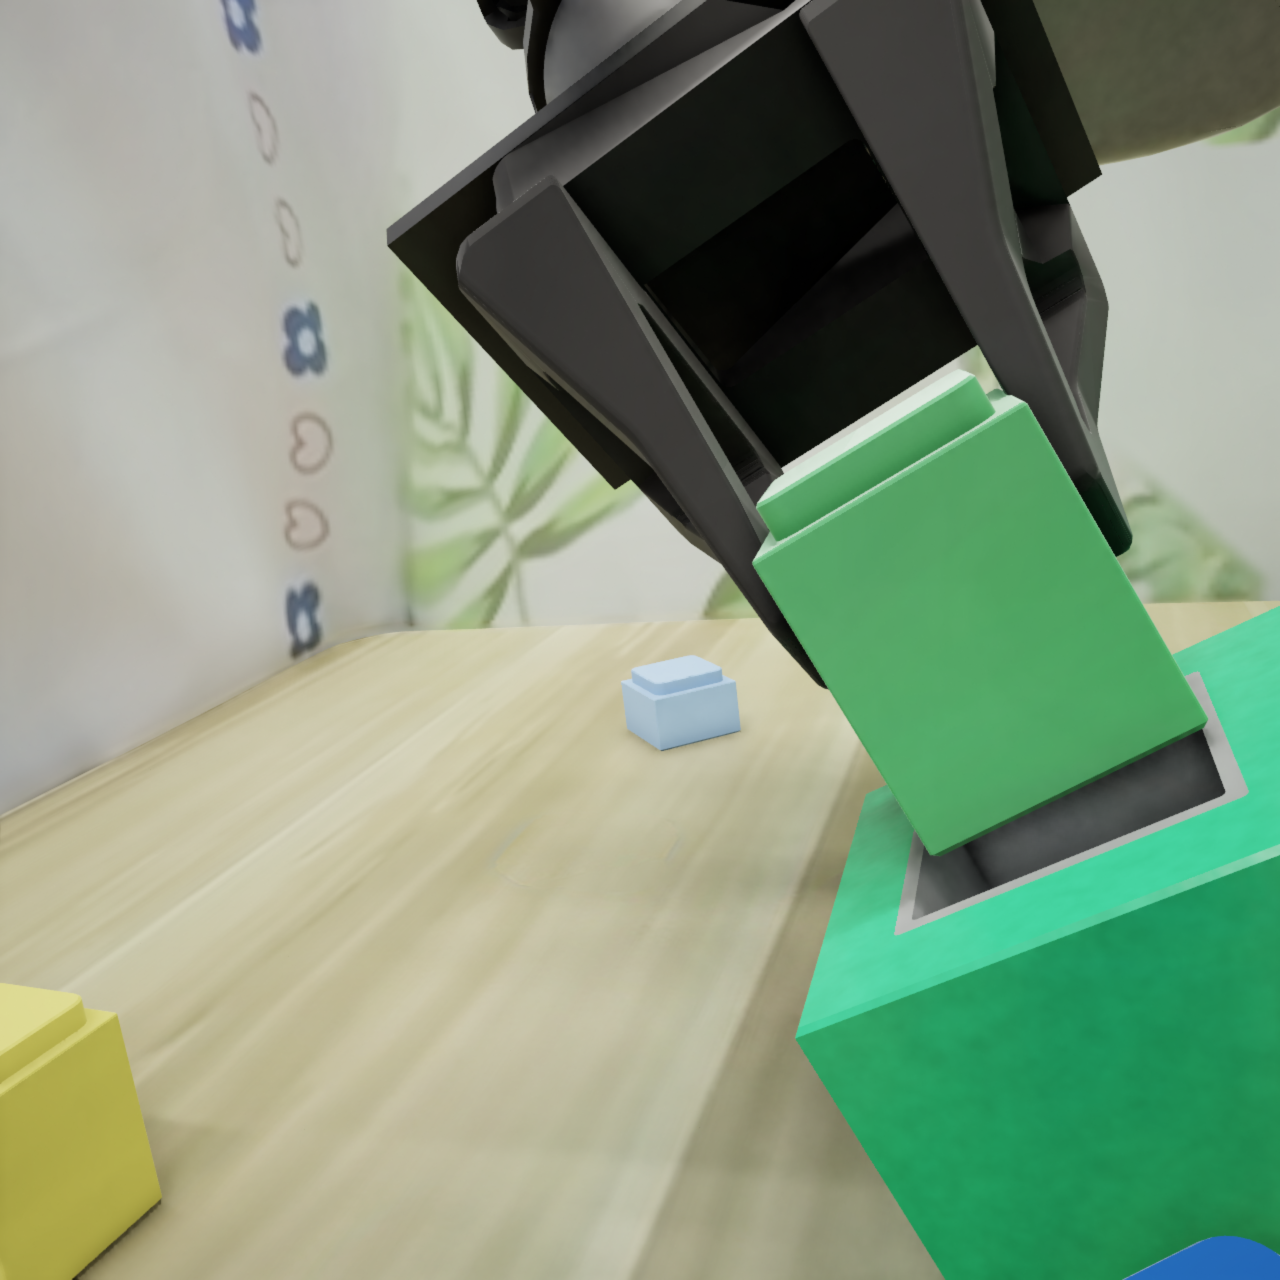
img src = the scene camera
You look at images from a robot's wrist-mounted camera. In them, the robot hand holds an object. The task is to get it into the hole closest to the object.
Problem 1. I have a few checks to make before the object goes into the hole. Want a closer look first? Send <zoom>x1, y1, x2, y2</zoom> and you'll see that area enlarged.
<zoom>530, 250, 1280, 1000</zoom>
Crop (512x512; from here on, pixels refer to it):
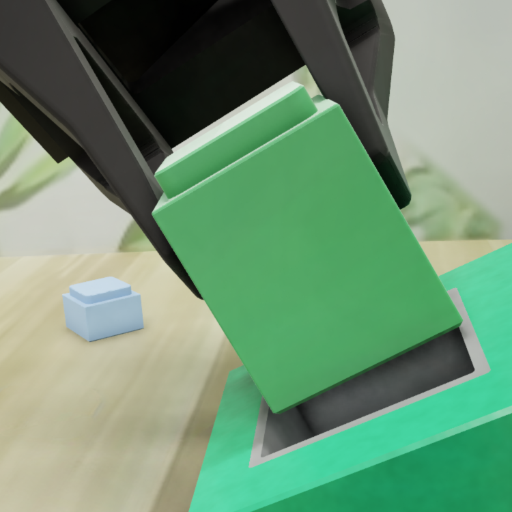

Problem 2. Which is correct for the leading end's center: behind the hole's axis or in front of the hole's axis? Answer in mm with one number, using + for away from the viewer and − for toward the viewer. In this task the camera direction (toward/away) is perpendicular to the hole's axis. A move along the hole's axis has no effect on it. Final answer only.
9.8

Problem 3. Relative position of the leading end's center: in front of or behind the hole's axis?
behind

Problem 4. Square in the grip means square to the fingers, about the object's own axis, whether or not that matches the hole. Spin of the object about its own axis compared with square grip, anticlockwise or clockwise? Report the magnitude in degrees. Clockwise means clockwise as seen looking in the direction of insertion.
0 degrees

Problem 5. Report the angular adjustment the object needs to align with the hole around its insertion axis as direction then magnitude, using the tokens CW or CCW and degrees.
CW 7

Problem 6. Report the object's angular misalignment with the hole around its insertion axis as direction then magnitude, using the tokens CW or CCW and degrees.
CCW 7

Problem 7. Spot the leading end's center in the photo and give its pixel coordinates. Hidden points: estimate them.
[354, 340]

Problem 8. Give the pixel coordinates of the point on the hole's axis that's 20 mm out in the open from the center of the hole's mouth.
[298, 266]

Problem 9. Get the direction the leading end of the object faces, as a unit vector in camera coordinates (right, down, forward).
[0.53, 0.84, 0.10]

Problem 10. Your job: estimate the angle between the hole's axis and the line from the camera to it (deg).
69 degrees

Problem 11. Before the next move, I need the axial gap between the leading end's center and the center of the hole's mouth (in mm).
1.5 mm

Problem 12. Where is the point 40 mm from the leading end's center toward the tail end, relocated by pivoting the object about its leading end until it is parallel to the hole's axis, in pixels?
[238, 139]
